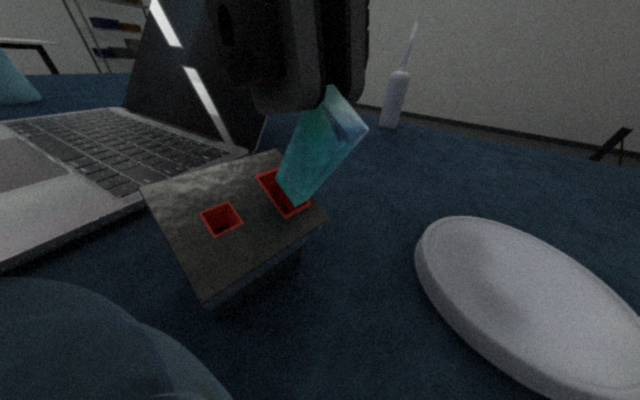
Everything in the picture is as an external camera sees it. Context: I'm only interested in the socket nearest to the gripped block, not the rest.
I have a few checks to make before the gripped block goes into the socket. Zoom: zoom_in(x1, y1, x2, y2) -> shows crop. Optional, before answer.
zoom_in(210, 0, 450, 240)
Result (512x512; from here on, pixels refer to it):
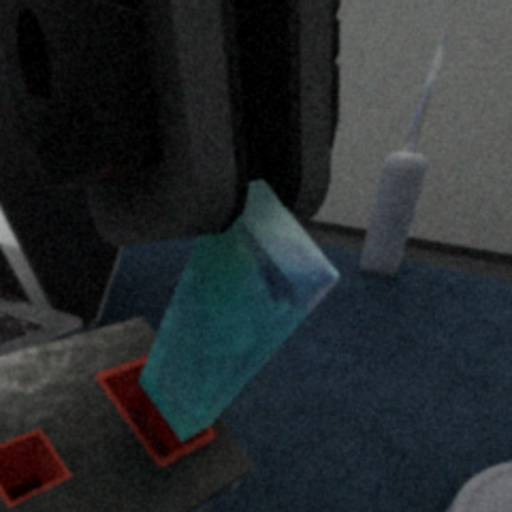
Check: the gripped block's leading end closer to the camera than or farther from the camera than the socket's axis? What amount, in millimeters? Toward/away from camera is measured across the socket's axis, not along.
0.4 mm closer
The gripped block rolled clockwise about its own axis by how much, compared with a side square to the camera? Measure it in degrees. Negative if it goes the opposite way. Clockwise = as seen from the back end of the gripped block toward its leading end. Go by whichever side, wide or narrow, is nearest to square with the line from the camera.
25.5
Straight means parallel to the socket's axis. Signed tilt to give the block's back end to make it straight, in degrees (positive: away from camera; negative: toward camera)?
+6.3°
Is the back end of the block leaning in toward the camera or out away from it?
toward
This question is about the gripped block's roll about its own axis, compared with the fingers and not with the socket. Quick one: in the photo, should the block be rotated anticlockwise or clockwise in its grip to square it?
It should be rotated clockwise in its grip.
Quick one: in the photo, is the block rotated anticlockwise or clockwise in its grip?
It's rotated anticlockwise in its grip.
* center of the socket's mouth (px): [157, 406]
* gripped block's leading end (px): [174, 403]
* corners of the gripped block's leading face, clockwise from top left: [136, 381], [167, 366], [211, 425], [181, 443]
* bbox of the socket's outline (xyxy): [102, 359, 209, 459]
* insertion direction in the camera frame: [-0.38, 0.49, 0.79]
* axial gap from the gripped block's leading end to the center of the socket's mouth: 3.8 mm
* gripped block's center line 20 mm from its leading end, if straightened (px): [209, 333]
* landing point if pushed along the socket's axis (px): [169, 413]
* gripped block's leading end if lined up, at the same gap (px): [162, 395]
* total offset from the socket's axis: 2.8 mm
